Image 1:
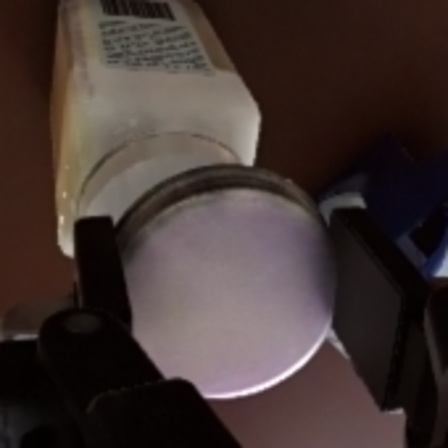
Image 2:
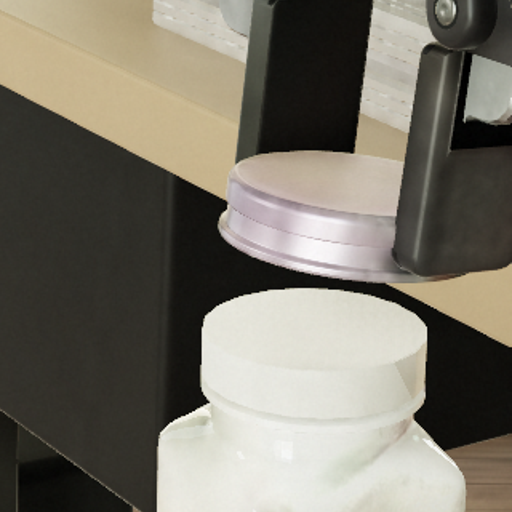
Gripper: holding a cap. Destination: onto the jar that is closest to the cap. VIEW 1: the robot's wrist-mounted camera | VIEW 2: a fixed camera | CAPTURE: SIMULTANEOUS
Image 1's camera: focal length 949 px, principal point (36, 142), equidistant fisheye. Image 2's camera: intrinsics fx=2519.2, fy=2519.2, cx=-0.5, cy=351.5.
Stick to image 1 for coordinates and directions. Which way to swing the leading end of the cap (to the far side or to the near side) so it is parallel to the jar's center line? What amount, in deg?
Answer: near side, 5.9°
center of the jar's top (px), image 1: (174, 239)
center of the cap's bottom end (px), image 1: (217, 274)
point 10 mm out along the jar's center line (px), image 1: (182, 266)
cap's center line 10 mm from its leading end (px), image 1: (227, 299)
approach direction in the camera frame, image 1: [-0.02, -0.43, 0.90]
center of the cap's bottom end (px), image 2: (348, 244)
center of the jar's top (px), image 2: (314, 327)
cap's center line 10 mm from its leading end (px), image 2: (355, 187)
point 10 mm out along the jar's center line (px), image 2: (316, 273)
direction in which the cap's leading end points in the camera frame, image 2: [-0.08, 0.94, 0.32]
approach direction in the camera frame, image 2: [0.01, 0.92, 0.38]
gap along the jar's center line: 16.6 mm
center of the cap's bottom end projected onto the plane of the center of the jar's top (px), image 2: (344, 335)
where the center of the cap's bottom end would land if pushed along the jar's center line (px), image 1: (202, 228)
